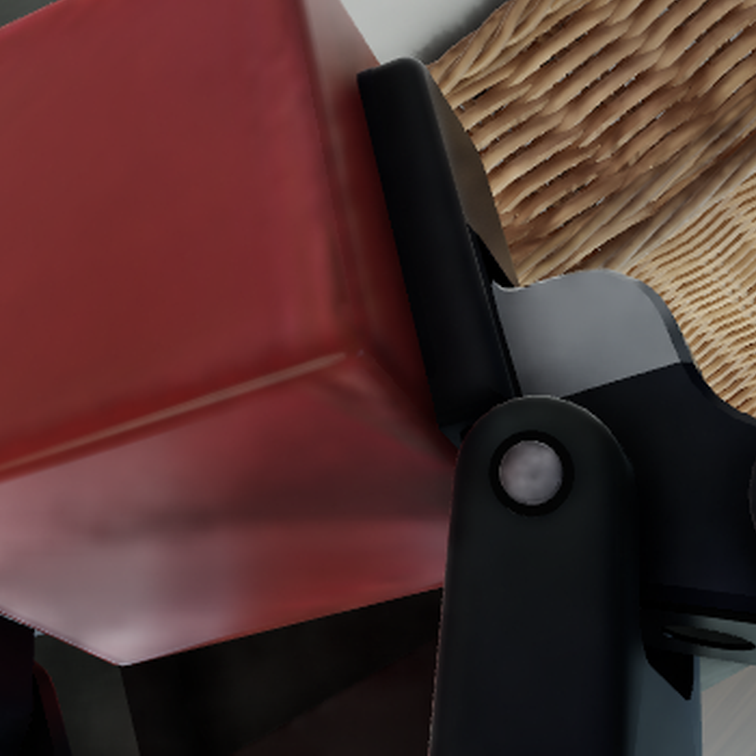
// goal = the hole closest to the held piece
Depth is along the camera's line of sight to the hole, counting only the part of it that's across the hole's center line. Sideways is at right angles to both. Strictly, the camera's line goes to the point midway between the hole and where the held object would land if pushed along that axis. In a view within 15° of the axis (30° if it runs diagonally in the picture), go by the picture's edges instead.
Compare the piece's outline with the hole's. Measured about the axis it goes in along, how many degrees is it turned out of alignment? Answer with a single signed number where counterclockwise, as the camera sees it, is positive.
-15 degrees
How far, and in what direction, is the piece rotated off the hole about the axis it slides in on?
15 degrees clockwise
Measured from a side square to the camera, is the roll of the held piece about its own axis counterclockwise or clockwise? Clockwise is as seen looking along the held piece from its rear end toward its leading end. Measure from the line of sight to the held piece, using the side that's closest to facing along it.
Clockwise
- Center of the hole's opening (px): [268, 472]
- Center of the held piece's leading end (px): [292, 396]
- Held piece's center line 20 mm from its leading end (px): [213, 322]
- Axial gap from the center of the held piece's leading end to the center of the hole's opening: 7 mm
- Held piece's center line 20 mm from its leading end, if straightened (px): [213, 321]
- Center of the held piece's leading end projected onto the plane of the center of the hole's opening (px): [316, 418]
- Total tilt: 0°
